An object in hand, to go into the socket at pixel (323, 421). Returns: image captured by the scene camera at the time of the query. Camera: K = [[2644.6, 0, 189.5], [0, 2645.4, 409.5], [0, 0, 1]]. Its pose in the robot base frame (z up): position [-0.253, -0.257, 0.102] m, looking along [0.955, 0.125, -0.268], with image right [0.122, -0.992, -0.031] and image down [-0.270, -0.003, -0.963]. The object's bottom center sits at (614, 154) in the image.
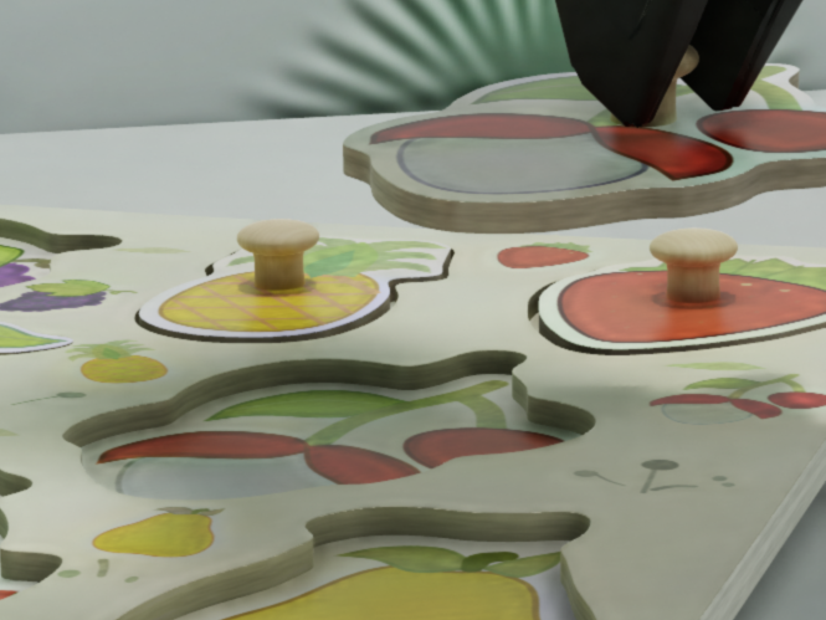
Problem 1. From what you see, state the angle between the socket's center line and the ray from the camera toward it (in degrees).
74 degrees
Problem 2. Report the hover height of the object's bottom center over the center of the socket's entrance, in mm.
36.4 mm
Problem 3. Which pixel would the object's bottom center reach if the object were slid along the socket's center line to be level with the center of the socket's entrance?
(610, 436)
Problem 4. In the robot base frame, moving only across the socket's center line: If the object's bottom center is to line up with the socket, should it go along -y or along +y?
+y
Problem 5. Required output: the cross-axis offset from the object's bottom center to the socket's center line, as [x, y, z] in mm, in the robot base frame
[6.6, 37.2, 0.0]
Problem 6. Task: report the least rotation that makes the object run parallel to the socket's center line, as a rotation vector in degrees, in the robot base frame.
[0, 5, 0]
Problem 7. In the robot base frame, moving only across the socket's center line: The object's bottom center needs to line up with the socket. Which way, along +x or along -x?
+x
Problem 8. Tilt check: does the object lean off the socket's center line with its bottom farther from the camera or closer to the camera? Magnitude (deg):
Farther, 5 degrees
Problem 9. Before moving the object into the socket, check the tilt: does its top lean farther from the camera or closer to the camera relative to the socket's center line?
Closer
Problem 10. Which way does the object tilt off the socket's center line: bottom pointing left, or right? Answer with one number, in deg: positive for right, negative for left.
0
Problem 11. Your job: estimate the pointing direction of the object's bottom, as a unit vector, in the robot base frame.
[0.08, 0.00, -1.00]
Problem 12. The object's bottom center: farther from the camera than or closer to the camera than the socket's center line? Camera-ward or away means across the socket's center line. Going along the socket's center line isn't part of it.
Closer
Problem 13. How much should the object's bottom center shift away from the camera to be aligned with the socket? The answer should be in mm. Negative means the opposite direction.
7.4
